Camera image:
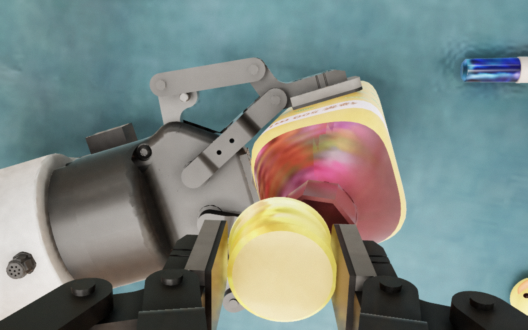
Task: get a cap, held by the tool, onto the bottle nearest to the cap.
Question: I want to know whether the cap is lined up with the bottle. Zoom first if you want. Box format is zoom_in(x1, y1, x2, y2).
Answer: zoom_in(150, 90, 390, 330)
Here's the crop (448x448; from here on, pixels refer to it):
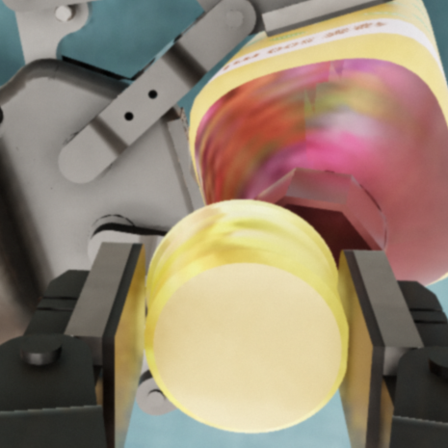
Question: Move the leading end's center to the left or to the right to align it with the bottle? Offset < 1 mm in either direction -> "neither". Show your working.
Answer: Leading end at [242, 288], bottle at [306, 268]
Gap along the axis ≈ 6.4 mm
Pushed straight on, it lands at [248, 274]
Its miss has a component of 53.6 px to the left
Scale that way ≈ 5.64 px/mm
Offset = 53.6 / 5.64 = 9.5 mm
=> right
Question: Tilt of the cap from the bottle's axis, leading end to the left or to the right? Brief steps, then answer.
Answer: Leading end at [242, 288]
20 mm back along its center line: [243, 340]
If it were straight, that would be at [222, 338]
The difference has a component of 20.4 px to the right
At about 6.53 px/mm, that's 20.4 / 6.53 = 3.1 mm
Its back end leans asin(3.1 / 20) = 9° that way, so its leading end points to the left
=> left
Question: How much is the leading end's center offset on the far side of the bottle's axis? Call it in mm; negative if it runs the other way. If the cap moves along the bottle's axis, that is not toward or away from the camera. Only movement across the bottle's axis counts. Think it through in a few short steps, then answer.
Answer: Leading end at [242, 288], bottle at [306, 268]
Gap along the axis ≈ 6.4 mm
Pushed straight on, it lands at [248, 274]
Its miss has a component of 24.0 px further from the camera
Scale that way ≈ 5.19 px/mm
Offset = 24.0 / 5.19 = 4.6 mm
=> 4.6
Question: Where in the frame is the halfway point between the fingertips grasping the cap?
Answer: [240, 316]
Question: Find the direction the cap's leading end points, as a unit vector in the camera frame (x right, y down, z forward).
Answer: [0.02, -0.25, 0.97]
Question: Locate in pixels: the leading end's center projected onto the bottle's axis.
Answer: [303, 282]
